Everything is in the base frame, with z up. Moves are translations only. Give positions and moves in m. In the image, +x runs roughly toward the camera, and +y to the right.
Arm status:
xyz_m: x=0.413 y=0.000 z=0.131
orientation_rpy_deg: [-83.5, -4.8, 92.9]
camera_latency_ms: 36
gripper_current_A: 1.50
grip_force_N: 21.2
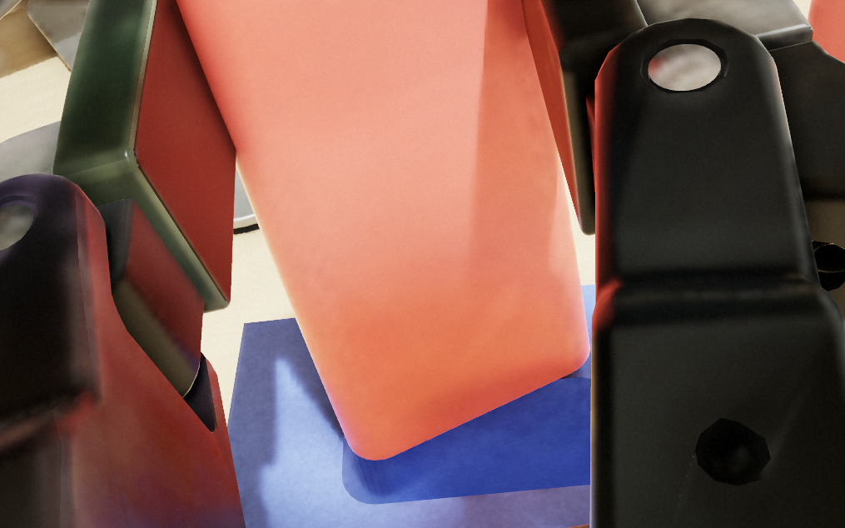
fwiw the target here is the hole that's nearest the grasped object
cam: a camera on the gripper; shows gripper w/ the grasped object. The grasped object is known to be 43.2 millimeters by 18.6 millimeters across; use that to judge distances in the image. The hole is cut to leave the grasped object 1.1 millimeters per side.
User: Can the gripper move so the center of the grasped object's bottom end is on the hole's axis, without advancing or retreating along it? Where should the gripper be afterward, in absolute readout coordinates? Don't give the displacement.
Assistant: x=0.423 y=0.002 z=0.131
